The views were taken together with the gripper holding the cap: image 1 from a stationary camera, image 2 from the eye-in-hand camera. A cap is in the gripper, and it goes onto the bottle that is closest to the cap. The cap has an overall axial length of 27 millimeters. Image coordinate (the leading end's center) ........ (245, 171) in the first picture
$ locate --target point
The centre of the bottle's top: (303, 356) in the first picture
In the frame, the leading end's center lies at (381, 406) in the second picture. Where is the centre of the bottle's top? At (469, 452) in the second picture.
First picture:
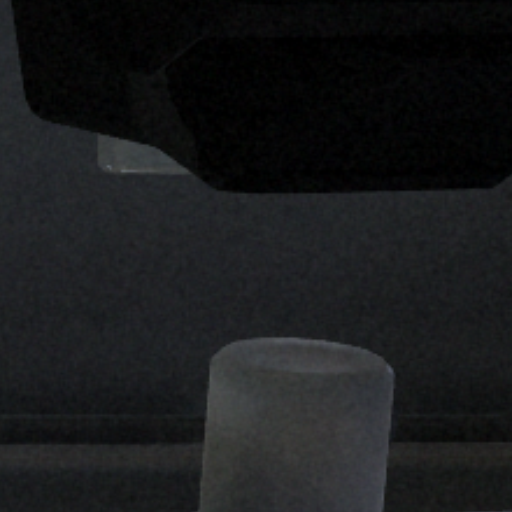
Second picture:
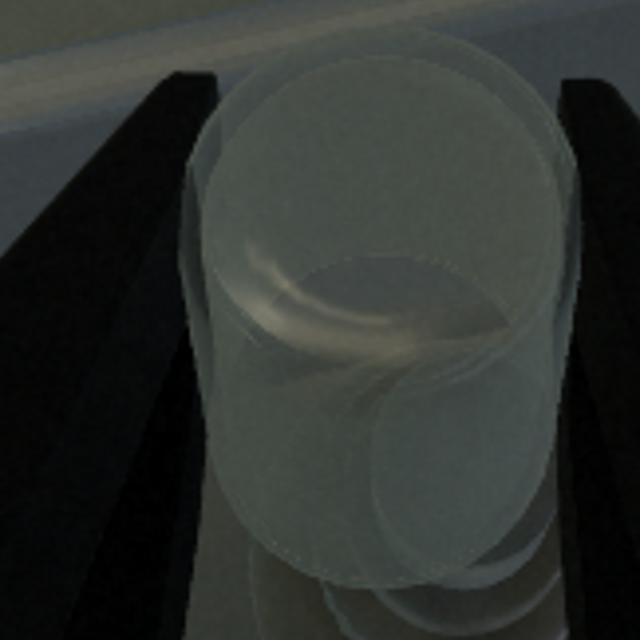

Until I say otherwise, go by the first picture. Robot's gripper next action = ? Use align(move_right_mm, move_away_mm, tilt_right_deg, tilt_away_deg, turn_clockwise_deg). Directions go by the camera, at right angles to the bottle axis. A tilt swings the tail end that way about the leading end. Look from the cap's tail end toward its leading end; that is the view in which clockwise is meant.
align(5.3, 2.5, 5, -10, 0)

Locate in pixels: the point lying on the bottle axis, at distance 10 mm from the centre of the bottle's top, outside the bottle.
(314, 224)

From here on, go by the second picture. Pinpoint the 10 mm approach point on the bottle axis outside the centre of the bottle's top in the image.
(474, 423)

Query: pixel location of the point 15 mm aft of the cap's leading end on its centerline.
(381, 295)

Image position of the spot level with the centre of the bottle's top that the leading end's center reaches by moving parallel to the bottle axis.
(382, 449)

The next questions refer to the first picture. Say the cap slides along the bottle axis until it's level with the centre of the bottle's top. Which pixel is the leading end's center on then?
(230, 357)
